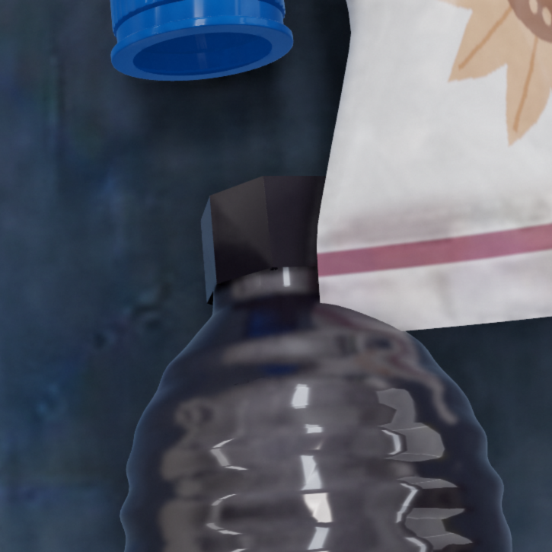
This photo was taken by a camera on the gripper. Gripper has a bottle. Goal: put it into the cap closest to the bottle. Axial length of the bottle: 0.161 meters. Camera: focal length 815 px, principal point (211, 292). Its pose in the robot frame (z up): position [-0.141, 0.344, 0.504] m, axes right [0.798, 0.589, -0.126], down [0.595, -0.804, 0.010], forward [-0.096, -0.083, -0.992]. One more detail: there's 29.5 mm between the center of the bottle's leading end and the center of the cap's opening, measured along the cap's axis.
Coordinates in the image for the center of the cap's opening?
(202, 55)

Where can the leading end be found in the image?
(276, 208)

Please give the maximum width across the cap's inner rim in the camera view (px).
139 px

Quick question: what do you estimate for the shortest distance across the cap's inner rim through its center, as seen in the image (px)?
40 px

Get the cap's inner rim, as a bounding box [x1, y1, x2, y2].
[132, 32, 271, 75]

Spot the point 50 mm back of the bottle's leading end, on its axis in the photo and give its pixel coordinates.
(309, 517)

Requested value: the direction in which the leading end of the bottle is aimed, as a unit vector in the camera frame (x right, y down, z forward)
[-0.07, -0.95, 0.30]

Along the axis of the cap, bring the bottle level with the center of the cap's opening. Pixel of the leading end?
(258, 32)

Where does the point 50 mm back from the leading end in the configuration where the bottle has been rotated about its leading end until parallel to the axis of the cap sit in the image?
(308, 505)

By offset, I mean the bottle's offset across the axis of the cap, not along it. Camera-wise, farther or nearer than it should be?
Nearer

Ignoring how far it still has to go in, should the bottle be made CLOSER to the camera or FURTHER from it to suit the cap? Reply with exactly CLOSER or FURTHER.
FURTHER

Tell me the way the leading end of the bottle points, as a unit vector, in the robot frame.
[-0.65, 0.70, -0.30]

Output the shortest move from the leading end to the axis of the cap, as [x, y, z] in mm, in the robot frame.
[-7.8, -7.1, -8.4]

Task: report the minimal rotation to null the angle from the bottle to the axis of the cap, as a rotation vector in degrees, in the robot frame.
[13, 12, -1]

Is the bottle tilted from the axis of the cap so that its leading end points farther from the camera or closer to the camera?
farther

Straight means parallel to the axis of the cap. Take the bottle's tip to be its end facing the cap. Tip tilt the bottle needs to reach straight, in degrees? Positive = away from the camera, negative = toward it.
-18°

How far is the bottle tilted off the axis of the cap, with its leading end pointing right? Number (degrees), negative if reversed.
+1

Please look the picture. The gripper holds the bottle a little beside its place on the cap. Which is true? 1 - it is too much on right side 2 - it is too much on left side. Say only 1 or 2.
1

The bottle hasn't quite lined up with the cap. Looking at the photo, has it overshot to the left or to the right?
It has overshot to the right.
